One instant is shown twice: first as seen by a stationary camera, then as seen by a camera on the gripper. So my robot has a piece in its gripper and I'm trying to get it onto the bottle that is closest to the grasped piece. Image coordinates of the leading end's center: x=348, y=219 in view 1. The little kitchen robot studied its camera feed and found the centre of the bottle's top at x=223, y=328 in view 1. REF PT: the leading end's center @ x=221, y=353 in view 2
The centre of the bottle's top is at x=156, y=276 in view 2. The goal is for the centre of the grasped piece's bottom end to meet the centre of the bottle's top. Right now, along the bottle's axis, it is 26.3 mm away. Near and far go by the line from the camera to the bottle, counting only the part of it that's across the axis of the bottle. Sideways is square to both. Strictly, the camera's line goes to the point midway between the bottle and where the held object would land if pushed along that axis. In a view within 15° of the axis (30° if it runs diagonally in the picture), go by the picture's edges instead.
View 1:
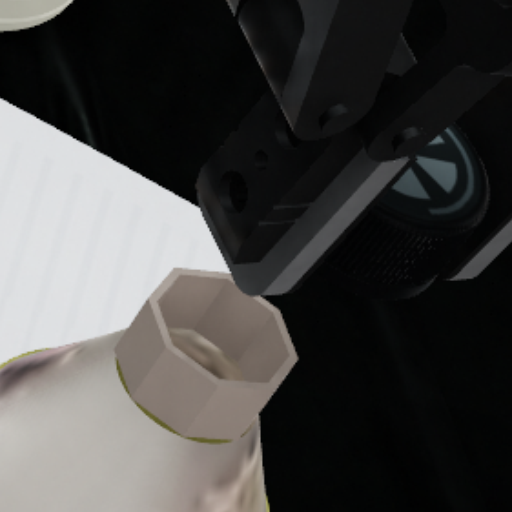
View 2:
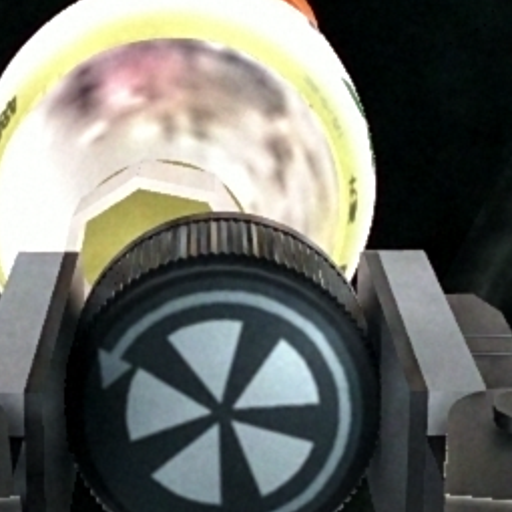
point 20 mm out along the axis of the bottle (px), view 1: x=282, y=242
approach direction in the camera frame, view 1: [-0.41, 0.64, 0.66]
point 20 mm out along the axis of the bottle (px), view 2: x=147, y=322
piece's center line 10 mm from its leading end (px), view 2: x=222, y=388
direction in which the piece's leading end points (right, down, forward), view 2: [-0.01, -0.16, 0.99]
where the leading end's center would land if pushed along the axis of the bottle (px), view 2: x=223, y=287
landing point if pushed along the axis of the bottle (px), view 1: x=269, y=330

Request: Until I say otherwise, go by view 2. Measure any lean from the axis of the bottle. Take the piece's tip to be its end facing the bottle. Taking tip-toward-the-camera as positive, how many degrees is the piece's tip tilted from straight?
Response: 2.2 degrees

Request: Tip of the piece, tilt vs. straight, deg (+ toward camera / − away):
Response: 2.2°

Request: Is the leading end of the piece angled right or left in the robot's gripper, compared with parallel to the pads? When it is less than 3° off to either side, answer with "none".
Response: none

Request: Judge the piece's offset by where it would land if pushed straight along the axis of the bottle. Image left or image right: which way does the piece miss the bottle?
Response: Image right

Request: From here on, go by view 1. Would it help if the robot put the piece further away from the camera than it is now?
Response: No
